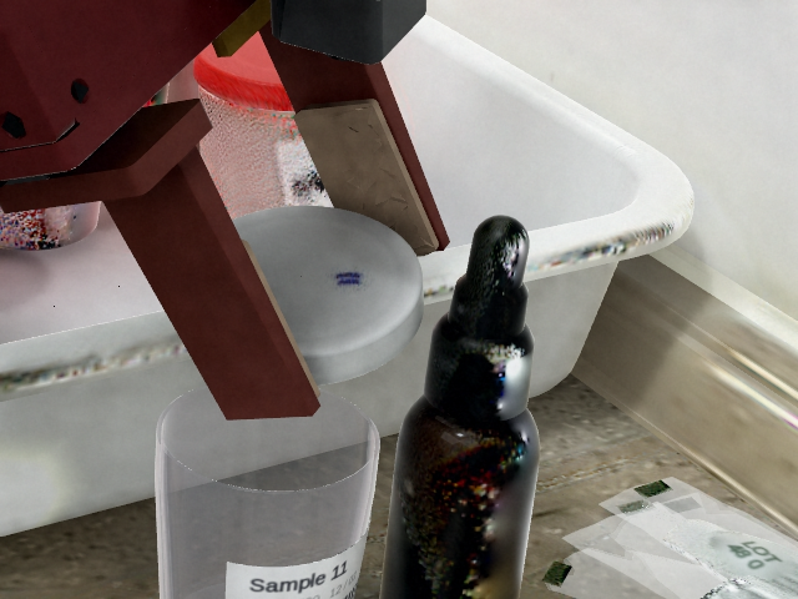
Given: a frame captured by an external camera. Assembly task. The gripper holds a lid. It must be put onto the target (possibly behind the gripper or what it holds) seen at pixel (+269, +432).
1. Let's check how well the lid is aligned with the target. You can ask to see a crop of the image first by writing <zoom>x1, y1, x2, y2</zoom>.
<zoom>80, 150, 490, 560</zoom>
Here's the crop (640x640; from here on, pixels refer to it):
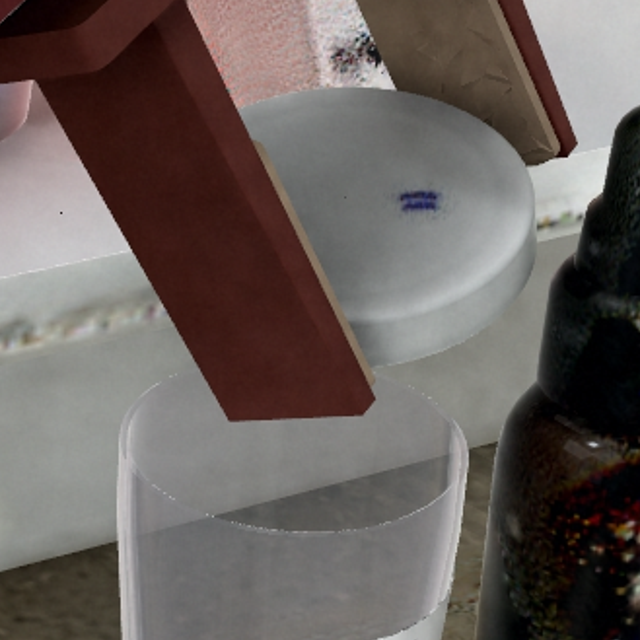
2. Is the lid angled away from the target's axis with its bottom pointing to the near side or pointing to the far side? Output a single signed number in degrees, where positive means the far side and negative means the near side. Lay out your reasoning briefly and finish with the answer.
If it were straight, the lid would be seen about 63° from end-on
It's seen about 51° from end-on
Its upper end leans 63 - 51 = 12° to the near side, so its bottom points to the far side
Answer: 12
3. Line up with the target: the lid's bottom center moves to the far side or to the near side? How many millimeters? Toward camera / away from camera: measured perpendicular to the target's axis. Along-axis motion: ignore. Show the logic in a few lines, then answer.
Bottom at x=345, y=245, target at x=295, y=440
Gap along the axis ≈ 26.7 mm
Pushed straight on, it lands at x=331, y=408
Its miss has a component of 34.6 px to the far side
Scale that way ≈ 3.52 px/mm
Offset = 34.6 / 3.52 = 9.8 mm
Answer: near side, 9.8 mm
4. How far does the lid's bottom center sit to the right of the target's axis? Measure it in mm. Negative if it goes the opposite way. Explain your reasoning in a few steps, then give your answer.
Bottom at x=345, y=245, target at x=295, y=440
Gap along the axis ≈ 26.7 mm
Pushed straight on, it lands at x=331, y=408
Its miss has a component of 33.3 px right
Scale that way ≈ 6.95 px/mm
Offset = 33.3 / 6.95 = 4.8 mm
Answer: 4.8
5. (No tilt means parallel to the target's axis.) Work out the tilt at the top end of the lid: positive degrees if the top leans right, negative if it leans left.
-6°
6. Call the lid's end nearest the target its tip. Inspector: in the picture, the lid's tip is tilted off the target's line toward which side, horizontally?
Right
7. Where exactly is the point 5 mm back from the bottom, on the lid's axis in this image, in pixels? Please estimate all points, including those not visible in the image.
x=344, y=218
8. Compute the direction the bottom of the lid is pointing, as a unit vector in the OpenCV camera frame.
[0.00, 0.78, 0.63]
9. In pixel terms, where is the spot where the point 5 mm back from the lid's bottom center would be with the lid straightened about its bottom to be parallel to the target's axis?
x=348, y=214
